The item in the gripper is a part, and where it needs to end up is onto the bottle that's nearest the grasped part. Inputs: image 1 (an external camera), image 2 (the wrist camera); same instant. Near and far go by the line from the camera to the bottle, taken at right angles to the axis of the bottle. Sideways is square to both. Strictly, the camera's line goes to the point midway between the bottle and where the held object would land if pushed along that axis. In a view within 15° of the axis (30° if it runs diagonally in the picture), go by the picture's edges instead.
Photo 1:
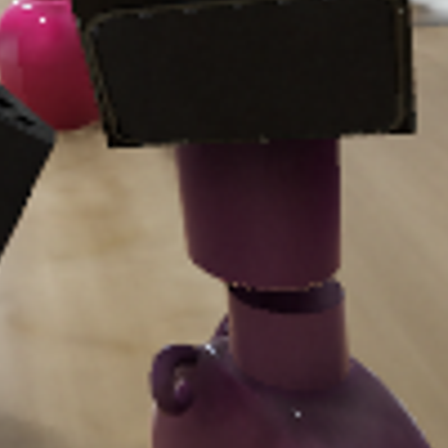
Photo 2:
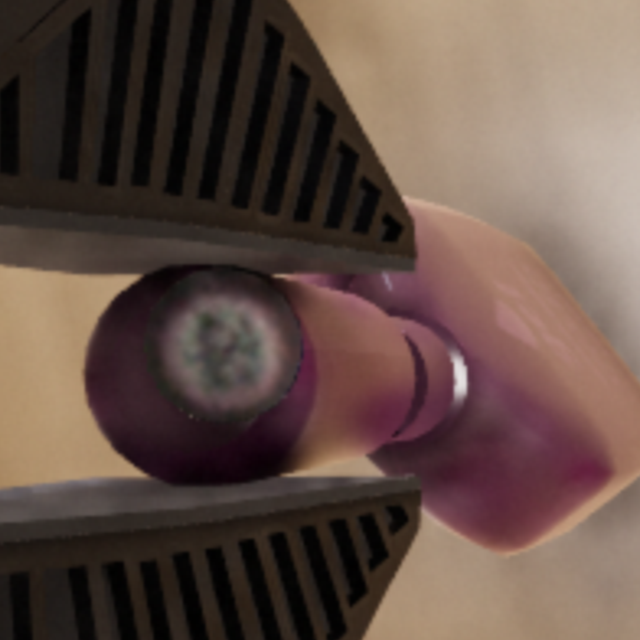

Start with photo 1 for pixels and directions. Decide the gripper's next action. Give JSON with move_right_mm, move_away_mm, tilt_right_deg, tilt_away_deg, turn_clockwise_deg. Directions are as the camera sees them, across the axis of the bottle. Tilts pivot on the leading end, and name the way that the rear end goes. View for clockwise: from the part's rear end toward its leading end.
{"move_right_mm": 1.9, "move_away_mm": -0.3, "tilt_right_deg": -1, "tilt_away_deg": -1, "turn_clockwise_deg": 0}
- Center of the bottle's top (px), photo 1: [283, 286]
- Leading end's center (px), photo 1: [261, 259]
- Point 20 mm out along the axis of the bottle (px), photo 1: [269, 113]
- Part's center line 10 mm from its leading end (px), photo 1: [255, 173]
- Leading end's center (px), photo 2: [329, 377]
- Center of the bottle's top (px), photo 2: [362, 381]
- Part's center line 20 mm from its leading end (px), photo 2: [247, 376]
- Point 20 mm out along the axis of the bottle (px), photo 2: [281, 385]
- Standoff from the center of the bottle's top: 0.3 cm
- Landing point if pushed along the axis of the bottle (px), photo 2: [341, 376]
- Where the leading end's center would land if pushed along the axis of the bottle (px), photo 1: [263, 283]
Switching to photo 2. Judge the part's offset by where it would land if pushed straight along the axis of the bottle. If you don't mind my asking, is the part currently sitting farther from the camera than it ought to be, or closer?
farther
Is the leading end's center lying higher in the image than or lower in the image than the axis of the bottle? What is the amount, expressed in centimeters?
0.0 cm
